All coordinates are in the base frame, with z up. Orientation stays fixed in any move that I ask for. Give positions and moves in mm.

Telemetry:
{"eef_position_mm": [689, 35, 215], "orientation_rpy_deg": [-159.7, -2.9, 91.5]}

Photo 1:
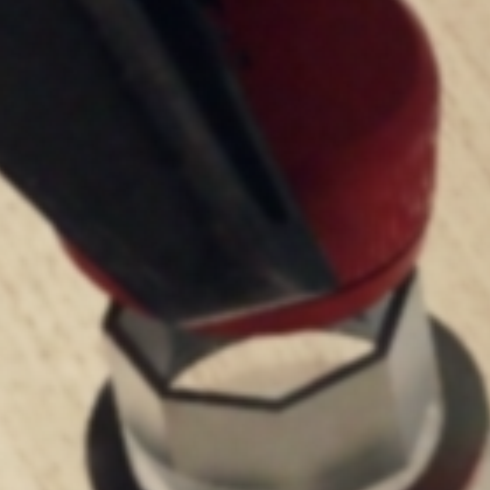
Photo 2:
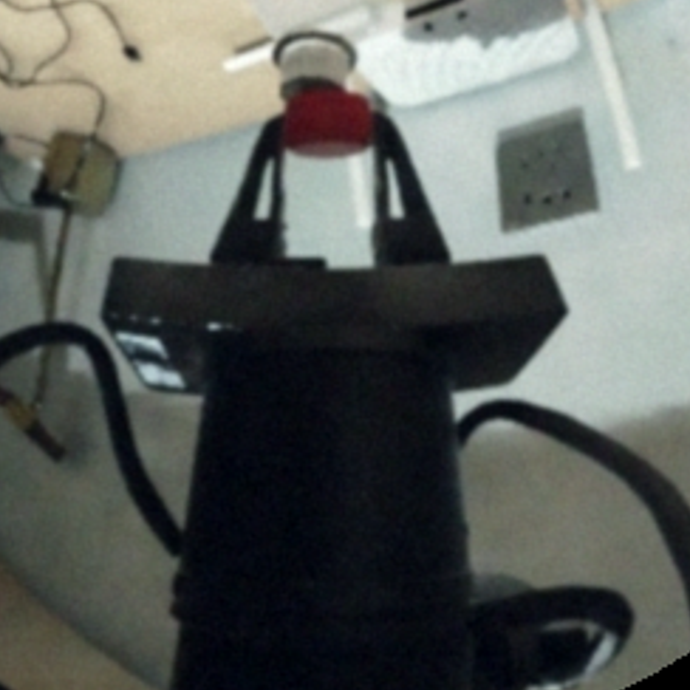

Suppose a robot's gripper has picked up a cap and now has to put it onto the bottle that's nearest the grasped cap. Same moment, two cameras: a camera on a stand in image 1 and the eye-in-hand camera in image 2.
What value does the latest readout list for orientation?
[-159.7, -2.9, 91.5]

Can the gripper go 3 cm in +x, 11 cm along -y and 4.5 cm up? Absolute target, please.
[719, -75, 260]
